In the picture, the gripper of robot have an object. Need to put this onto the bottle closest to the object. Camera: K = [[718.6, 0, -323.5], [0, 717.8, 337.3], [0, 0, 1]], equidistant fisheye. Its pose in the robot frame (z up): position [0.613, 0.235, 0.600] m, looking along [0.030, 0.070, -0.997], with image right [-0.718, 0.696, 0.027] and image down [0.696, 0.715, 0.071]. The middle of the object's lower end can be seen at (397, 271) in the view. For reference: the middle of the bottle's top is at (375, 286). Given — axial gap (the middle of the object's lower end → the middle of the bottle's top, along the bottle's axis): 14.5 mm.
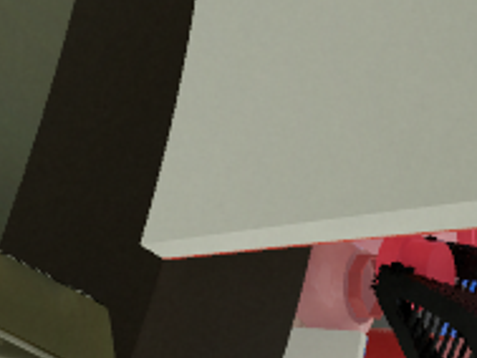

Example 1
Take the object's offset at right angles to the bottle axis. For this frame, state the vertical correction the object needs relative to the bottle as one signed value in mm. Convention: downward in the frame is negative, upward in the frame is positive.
-7 mm
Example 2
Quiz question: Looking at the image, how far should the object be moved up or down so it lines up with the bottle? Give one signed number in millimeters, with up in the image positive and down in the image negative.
-7 mm
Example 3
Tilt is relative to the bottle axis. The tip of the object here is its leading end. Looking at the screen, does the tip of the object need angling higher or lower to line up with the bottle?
Lower
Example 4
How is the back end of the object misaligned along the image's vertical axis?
Tilted down
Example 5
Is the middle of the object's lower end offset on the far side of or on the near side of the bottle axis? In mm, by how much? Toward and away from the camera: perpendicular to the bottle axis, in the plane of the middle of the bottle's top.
Unclear from this view: somewhere between 10 mm to the near side and 1 mm to the far side. I'd look again from closer, or from another side.
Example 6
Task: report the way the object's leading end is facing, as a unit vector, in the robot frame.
[-0.09, 0.00, -1.00]
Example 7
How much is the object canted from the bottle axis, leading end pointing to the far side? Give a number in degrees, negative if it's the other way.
4
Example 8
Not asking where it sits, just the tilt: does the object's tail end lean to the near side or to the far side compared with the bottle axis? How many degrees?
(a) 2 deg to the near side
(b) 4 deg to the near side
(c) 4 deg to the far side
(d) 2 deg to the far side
b
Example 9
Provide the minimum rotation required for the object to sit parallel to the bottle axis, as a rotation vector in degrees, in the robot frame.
[0, -5, 0]
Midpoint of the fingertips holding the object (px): (398, 264)
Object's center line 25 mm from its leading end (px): (438, 276)
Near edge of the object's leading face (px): (375, 270)
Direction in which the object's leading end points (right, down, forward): [0.04, -0.14, 0.99]
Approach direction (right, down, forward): [-0.03, -0.07, 1.00]
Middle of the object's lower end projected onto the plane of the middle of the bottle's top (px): (373, 271)
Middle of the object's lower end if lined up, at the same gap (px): (399, 287)
